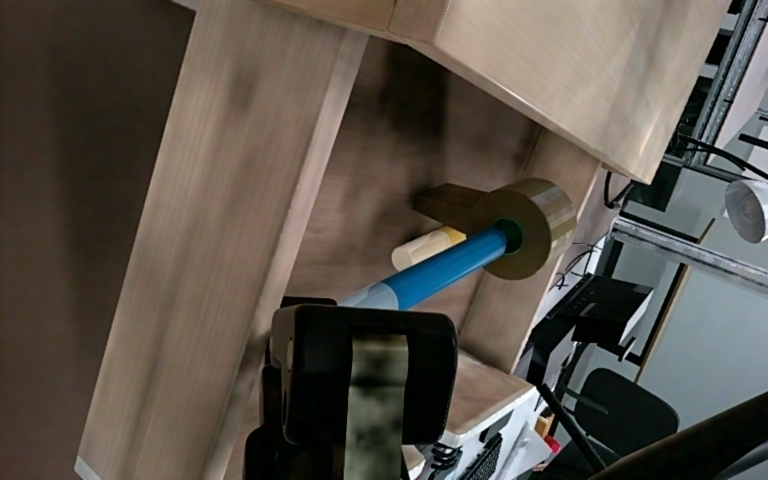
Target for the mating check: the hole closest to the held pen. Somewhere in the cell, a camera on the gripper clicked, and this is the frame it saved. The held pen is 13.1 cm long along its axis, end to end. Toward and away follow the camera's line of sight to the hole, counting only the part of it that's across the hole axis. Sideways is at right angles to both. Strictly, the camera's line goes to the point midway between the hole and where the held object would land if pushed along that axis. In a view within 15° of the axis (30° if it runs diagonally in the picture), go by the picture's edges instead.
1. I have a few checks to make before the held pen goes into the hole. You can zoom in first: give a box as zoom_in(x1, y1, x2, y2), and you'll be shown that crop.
zoom_in(420, 180, 550, 310)
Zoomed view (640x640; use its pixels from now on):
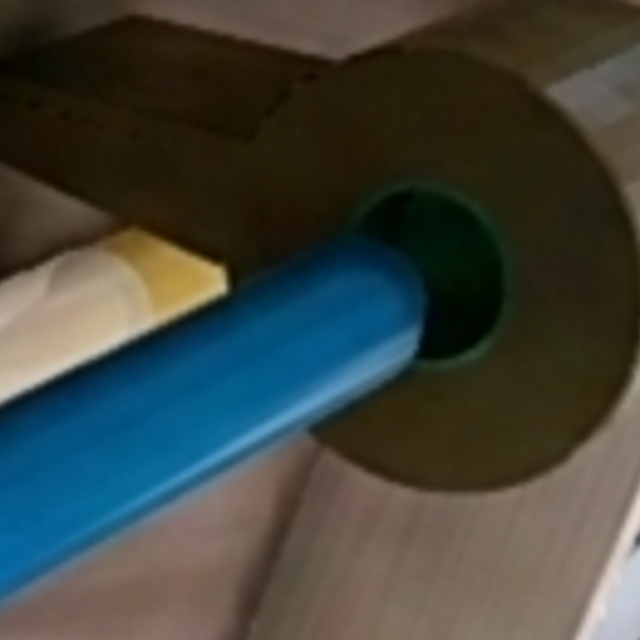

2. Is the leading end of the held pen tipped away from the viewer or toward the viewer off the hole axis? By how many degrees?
Toward, 1°

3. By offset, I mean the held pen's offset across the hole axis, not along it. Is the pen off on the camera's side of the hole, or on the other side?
the other side

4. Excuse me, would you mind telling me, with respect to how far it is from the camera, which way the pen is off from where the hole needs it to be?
Too far from the camera

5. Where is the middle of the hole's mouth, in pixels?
x=423, y=275

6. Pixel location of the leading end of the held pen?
x=373, y=298

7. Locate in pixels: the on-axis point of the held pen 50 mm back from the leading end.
x=105, y=440

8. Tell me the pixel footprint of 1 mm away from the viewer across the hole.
8.8

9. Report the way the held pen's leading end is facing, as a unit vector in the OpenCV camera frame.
[0.61, -0.25, 0.75]

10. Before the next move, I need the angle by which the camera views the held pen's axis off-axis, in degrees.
32°

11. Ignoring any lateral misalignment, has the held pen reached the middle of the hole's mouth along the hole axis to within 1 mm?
No

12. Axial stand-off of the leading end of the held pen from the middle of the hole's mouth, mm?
3 mm

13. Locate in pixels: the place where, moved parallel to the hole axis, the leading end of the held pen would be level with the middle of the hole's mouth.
x=385, y=291
